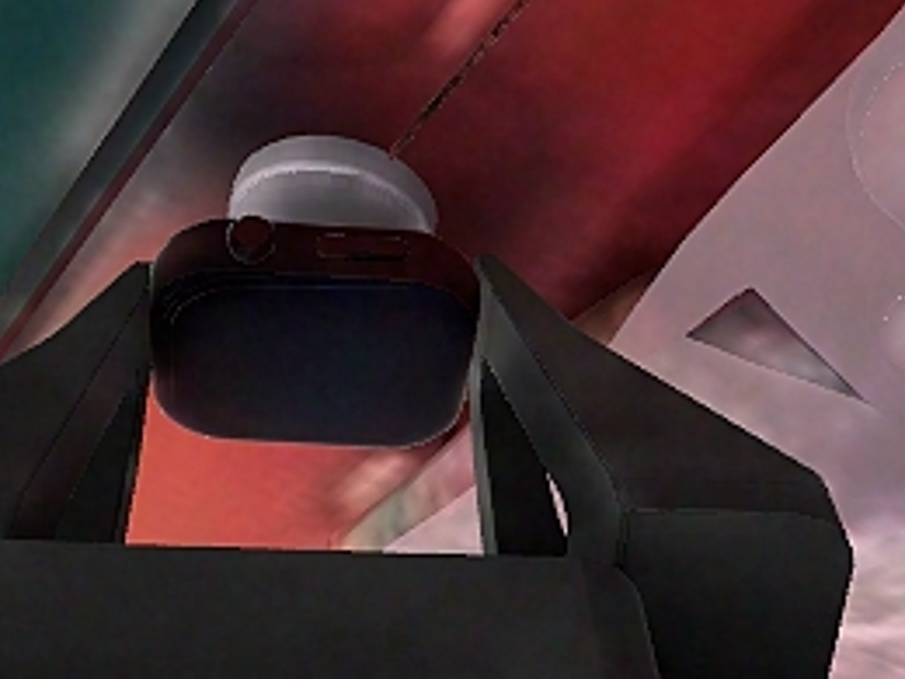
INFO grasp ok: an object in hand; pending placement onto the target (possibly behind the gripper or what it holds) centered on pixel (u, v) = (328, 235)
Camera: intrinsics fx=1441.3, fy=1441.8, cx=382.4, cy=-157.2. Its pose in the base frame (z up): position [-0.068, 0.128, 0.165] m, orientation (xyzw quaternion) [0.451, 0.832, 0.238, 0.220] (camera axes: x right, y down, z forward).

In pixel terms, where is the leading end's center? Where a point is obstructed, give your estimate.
(314, 298)

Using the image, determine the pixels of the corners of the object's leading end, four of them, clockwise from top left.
(168, 205), (472, 223), (445, 381), (172, 366)

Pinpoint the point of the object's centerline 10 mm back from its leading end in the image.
(310, 362)

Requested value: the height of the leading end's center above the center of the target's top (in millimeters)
9.4 mm

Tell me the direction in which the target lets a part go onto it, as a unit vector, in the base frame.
[0.00, 0.00, -1.00]

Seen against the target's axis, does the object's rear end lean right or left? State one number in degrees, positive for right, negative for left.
8

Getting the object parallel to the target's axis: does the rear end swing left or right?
left

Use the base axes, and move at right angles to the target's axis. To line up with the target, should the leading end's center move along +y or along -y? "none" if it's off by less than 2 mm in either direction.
none

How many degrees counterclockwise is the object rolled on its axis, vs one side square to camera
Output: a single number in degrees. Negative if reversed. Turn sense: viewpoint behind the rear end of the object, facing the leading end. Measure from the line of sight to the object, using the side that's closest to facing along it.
0

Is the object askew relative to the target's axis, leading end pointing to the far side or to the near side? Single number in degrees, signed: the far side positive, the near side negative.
2

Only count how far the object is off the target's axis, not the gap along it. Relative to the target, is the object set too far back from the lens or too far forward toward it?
Too far back from the lens, 1.7 mm.

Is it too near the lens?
No
